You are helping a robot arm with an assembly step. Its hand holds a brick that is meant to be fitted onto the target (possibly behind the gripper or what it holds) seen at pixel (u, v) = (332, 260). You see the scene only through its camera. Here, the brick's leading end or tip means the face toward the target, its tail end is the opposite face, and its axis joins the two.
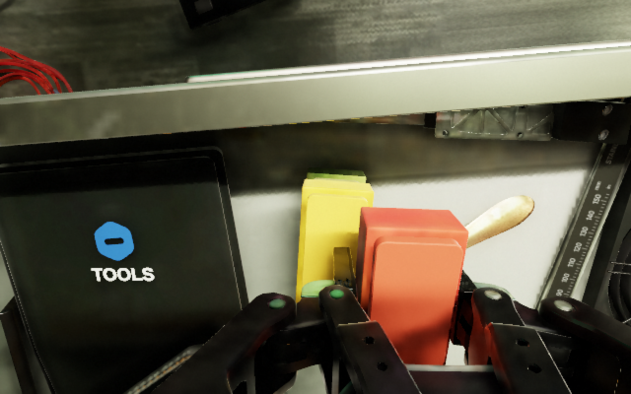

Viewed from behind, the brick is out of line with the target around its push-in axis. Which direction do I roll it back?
Clockwise

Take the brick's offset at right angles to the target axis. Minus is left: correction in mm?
-23.5 mm

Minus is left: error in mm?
23.5 mm

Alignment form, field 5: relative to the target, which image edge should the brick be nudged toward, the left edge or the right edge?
Left edge

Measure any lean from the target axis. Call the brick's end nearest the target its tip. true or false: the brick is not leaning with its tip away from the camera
true
